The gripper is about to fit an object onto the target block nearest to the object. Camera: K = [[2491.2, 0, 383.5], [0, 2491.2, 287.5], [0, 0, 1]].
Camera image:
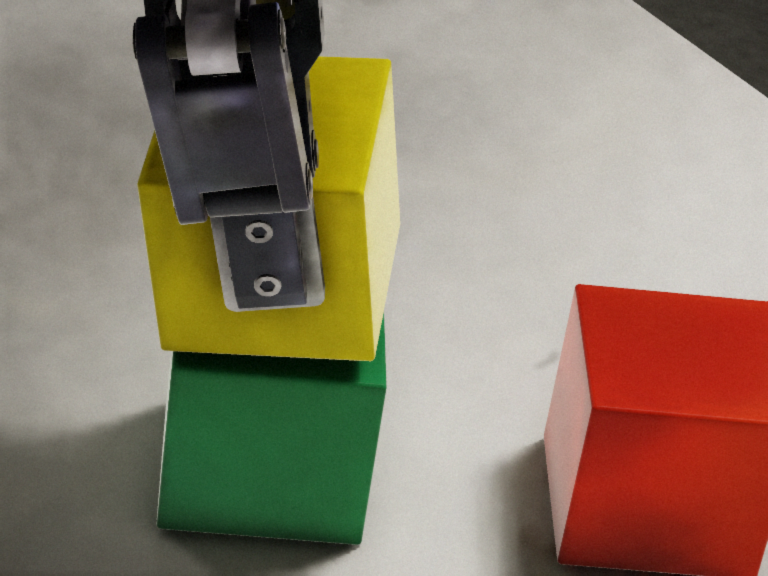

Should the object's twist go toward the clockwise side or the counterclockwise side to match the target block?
counterclockwise

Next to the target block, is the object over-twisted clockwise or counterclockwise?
clockwise

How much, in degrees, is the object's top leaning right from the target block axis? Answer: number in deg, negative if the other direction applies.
-9.7

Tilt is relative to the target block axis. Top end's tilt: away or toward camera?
toward

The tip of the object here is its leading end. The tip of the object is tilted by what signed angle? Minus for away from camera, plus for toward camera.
-5.4°

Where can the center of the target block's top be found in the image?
[281, 313]

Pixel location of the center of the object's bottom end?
[283, 286]

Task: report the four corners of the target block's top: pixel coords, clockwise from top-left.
[180, 242], [383, 261], [388, 387], [170, 368]

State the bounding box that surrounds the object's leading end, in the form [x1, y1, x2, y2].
[160, 215, 401, 363]

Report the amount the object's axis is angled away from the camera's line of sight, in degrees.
49.4

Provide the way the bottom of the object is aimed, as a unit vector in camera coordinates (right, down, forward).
[0.05, 0.75, 0.65]

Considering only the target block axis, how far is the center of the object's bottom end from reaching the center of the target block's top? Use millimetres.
7.5 mm

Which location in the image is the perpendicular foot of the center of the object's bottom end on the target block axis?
[284, 287]

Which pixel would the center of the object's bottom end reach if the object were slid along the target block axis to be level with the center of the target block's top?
[280, 312]
